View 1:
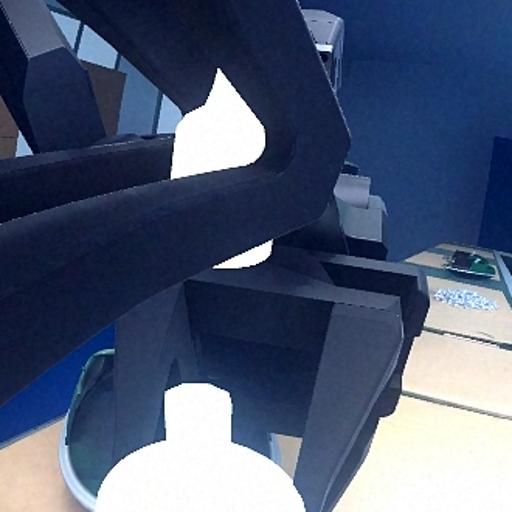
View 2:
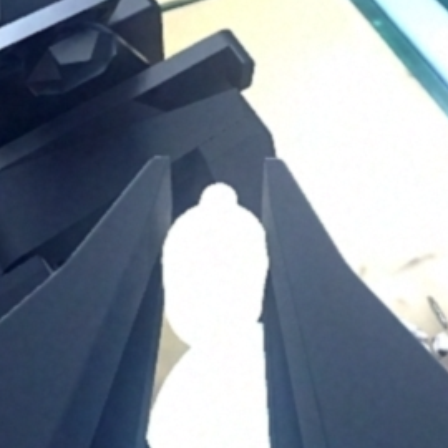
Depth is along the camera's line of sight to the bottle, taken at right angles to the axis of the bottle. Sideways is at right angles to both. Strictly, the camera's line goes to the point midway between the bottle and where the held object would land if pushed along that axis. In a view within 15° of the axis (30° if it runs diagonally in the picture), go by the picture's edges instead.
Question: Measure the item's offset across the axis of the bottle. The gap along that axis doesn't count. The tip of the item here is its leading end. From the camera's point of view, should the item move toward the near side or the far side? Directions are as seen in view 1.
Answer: Toward the far side.

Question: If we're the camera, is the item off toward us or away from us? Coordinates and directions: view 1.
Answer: toward us

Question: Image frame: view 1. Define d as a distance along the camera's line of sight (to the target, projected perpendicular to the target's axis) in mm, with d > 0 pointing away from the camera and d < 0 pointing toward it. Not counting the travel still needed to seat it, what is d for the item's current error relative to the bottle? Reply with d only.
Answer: -2.5

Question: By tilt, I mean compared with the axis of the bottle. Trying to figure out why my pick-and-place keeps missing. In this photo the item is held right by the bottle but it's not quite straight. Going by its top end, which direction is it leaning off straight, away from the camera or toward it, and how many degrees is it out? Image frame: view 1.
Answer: Toward the camera, 14°

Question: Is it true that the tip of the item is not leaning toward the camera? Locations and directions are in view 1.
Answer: Yes

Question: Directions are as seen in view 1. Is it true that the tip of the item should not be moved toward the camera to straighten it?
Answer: No

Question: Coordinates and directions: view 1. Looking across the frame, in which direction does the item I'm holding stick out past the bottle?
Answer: To the right.

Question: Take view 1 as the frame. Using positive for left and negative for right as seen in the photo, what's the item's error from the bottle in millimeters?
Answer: -2.1 mm

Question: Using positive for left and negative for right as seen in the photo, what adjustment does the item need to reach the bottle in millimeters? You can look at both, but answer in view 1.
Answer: +2.1 mm
